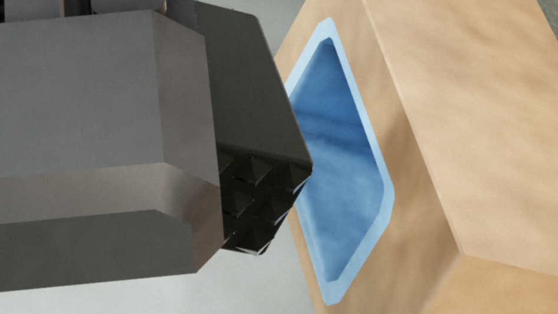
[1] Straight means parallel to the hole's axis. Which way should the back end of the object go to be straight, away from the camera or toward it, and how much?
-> Away from the camera, 2.5 degrees.
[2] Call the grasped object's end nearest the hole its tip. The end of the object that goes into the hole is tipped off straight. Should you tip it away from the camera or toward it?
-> toward
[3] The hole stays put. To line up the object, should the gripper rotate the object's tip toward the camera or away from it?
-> Rotate the tip 2.5° toward the camera.
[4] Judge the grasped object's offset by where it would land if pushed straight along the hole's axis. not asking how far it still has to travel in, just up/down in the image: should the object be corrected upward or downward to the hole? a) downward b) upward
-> a
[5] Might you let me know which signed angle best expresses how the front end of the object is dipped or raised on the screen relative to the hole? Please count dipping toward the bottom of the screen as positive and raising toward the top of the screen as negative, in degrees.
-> -1.9°
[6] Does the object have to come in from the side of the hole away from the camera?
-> Yes
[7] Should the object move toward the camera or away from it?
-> toward
